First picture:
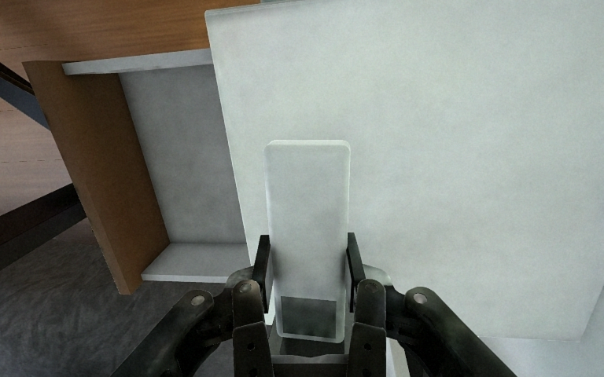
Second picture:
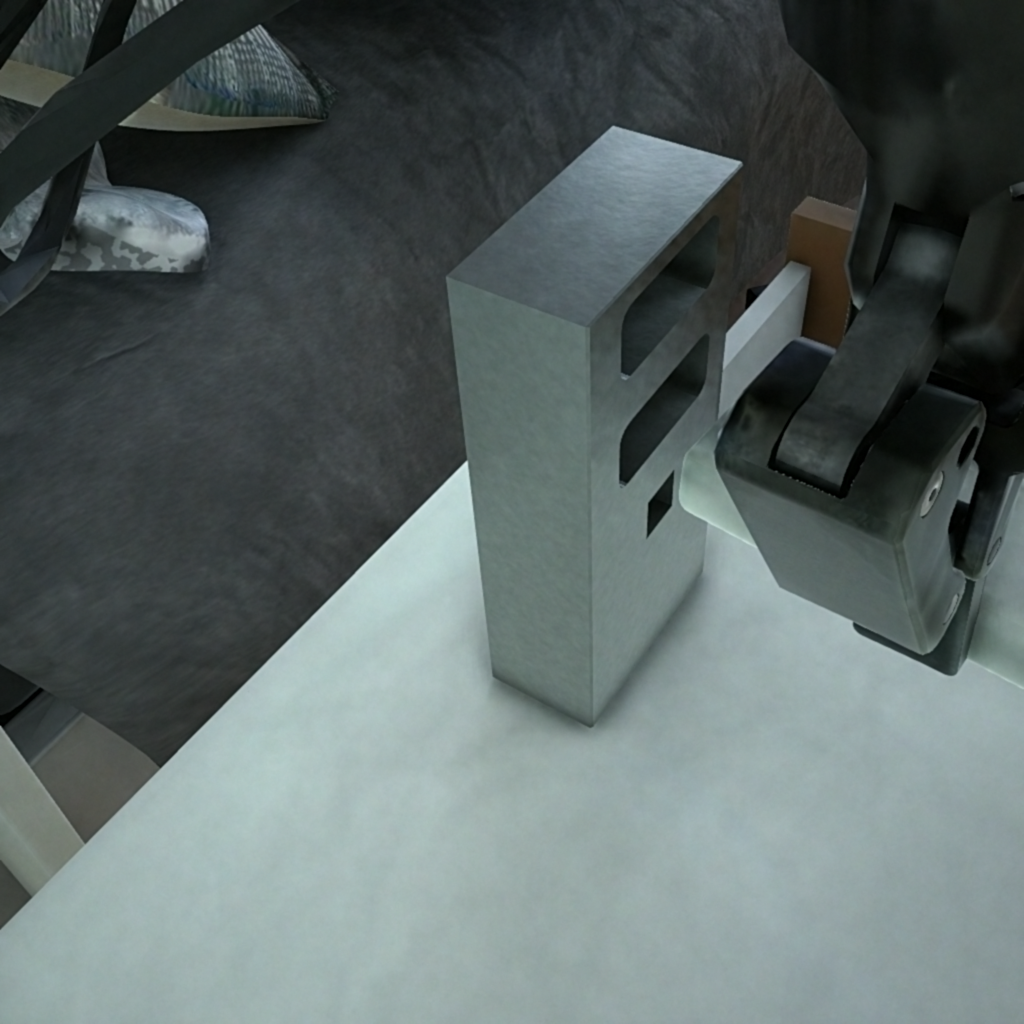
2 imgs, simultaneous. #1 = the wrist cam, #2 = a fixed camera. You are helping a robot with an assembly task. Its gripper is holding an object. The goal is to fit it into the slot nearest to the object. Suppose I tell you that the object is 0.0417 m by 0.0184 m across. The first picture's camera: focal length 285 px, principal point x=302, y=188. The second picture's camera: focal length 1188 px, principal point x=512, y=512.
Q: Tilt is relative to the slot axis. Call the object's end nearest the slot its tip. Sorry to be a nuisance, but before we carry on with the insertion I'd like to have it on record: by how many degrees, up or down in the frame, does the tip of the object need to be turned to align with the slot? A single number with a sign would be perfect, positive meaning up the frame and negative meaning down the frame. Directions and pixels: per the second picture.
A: -5°
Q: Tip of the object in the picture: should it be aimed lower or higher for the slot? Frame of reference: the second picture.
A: lower
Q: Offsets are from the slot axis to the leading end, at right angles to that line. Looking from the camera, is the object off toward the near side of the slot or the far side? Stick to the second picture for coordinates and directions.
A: Near side
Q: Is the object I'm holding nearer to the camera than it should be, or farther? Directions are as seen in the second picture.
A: It's nearer than it should be.
